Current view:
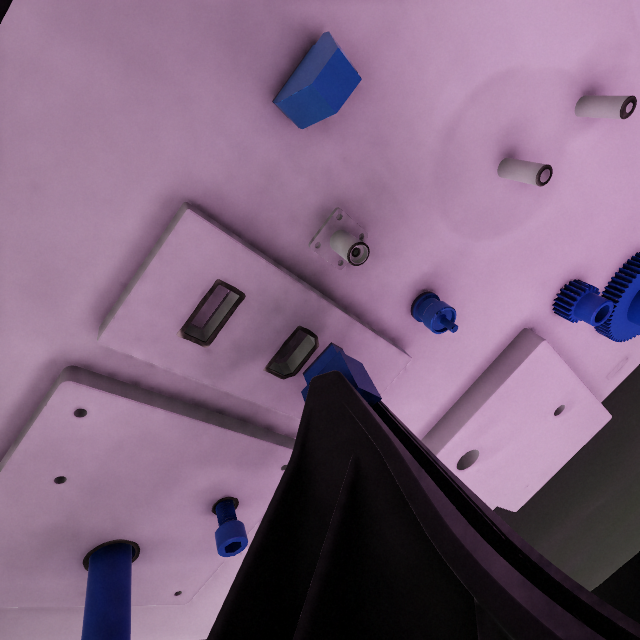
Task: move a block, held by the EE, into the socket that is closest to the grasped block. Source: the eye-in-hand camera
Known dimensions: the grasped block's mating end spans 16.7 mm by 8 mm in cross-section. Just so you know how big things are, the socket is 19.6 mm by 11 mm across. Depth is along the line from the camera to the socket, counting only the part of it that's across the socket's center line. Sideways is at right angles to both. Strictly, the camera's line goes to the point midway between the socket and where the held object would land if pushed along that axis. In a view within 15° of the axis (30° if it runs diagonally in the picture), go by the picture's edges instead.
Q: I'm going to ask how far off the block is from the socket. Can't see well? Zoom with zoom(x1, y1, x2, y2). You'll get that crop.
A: zoom(250, 290, 400, 440)
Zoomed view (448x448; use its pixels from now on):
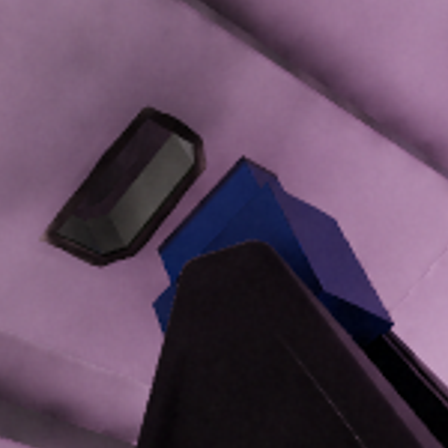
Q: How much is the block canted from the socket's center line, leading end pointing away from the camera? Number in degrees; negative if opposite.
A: -3
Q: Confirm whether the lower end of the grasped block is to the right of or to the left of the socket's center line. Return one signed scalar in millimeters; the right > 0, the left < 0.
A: 8
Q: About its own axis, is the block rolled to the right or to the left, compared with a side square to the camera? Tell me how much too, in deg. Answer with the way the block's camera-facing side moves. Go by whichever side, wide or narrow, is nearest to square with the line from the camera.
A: left, 29°
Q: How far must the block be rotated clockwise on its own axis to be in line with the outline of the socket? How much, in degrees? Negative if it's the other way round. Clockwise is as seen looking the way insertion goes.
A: 2
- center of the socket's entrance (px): [131, 193]
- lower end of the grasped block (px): [221, 213]
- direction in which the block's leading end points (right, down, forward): [-0.29, -0.57, 0.77]
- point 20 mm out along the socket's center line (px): [188, 287]
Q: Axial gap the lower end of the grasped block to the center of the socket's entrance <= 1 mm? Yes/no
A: no
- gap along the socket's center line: 9 mm
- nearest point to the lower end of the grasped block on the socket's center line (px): [156, 234]
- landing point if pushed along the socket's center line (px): [193, 174]
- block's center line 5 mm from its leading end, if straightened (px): [237, 236]
